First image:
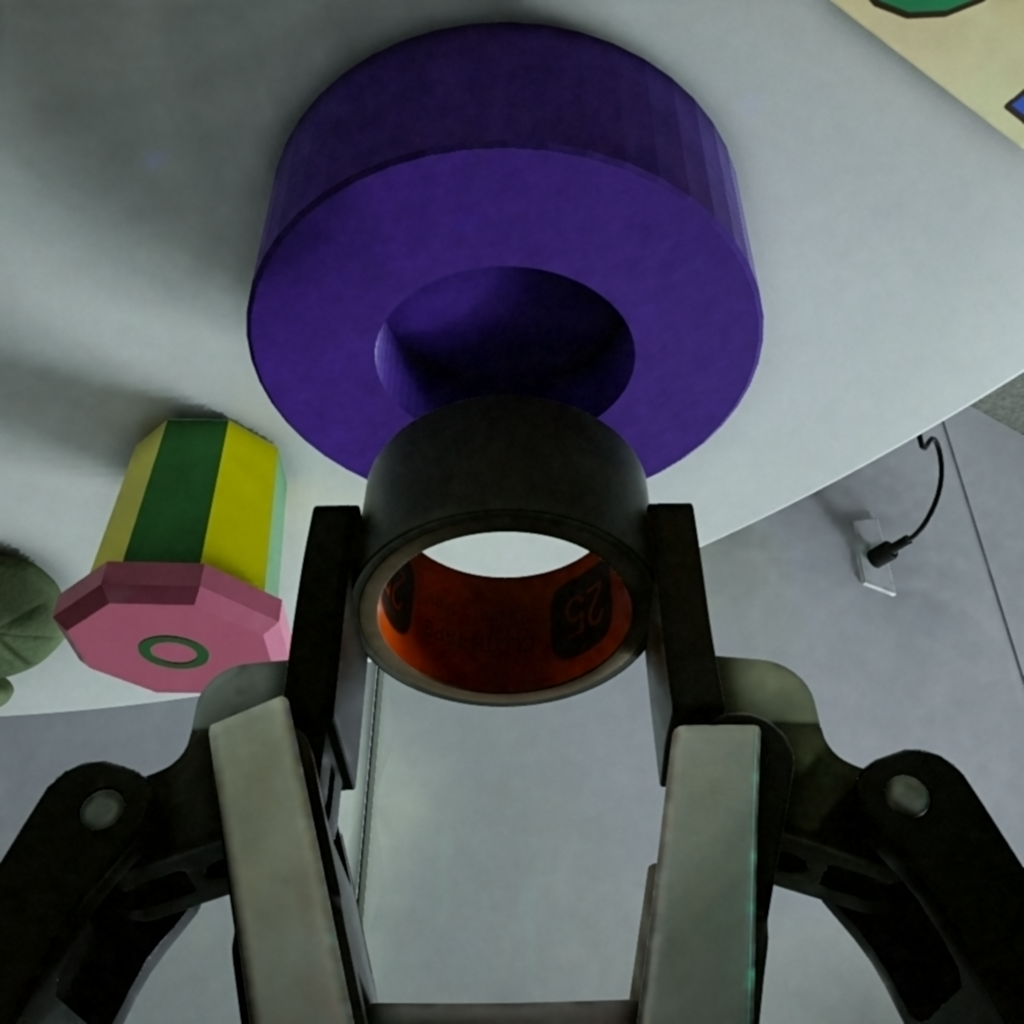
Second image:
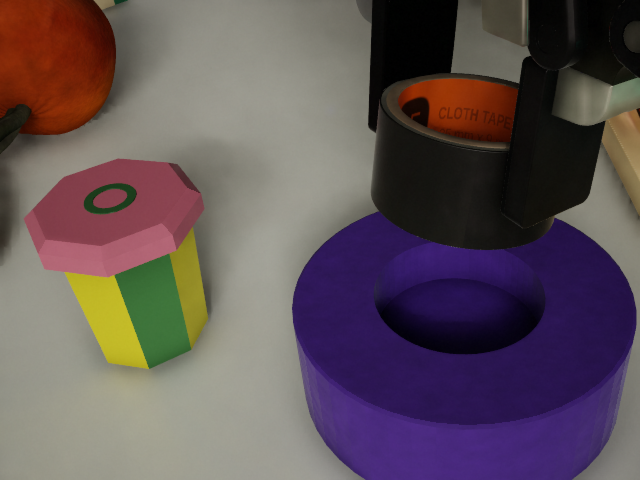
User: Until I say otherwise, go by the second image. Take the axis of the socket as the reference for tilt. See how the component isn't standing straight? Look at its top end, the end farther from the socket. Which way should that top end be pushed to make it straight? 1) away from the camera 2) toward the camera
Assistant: 2
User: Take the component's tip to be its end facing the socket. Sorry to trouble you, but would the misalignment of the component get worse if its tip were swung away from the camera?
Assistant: No
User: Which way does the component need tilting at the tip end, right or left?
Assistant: Right
